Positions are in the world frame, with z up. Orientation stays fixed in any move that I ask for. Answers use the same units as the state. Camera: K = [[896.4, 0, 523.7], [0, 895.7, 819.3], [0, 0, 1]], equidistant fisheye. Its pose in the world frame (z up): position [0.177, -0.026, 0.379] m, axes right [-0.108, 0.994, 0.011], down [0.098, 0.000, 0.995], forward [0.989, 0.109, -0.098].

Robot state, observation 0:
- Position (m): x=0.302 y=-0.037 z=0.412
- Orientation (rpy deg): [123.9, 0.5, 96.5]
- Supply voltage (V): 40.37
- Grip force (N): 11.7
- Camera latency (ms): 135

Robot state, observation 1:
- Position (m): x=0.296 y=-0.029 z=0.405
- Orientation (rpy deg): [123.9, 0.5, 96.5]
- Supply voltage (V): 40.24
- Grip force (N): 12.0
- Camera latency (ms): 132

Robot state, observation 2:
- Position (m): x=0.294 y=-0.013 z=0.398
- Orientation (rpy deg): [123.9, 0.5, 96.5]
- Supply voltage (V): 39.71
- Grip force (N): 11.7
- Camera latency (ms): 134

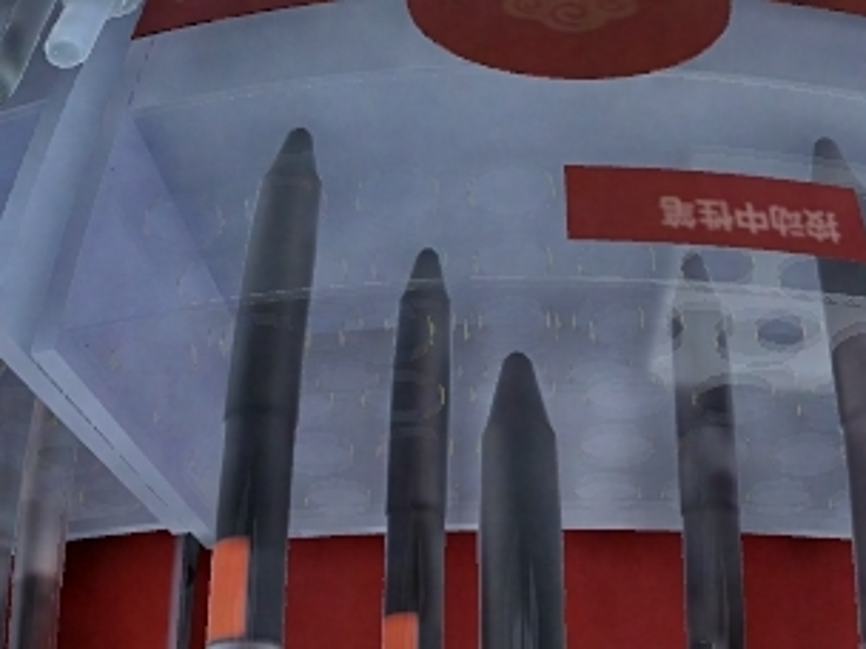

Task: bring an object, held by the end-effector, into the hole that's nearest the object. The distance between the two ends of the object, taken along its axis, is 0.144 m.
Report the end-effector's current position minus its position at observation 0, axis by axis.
x=-0.008 y=0.024 z=-0.014
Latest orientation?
[123.9, 0.5, 96.5]
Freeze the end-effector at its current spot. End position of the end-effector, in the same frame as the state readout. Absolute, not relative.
x=0.294 y=-0.013 z=0.398
